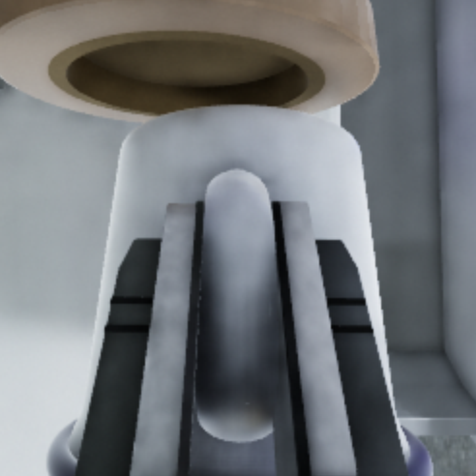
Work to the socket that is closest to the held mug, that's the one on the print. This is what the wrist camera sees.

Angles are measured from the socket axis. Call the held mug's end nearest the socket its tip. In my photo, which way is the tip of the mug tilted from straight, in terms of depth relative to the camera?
Away from the camera
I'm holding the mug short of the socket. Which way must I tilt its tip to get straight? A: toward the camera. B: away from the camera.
A
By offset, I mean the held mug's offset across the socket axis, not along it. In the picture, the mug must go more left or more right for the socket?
More left
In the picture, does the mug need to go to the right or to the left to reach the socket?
It needs to go to the left.
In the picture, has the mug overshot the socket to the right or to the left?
It has overshot to the right.
